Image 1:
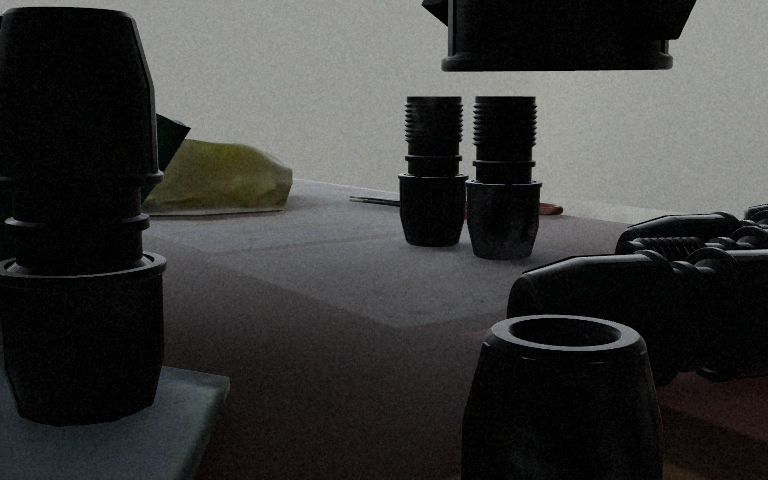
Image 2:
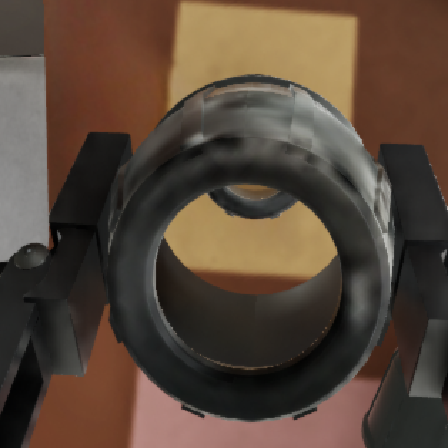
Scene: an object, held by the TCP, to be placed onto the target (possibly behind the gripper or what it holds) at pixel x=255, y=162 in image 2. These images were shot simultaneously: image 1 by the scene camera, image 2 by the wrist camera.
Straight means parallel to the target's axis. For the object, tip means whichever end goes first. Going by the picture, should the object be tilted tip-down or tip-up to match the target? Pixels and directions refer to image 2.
tip-up

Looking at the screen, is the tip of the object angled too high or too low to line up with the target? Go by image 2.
Too low

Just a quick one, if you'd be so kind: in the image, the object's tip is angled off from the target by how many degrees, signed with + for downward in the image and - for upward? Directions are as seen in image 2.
+1.6°

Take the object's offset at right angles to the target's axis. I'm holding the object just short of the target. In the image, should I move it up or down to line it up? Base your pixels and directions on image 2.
down

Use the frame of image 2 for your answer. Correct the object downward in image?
Yes

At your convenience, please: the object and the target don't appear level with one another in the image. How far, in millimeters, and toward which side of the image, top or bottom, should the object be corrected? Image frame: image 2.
Toward the bottom, 5.7 mm
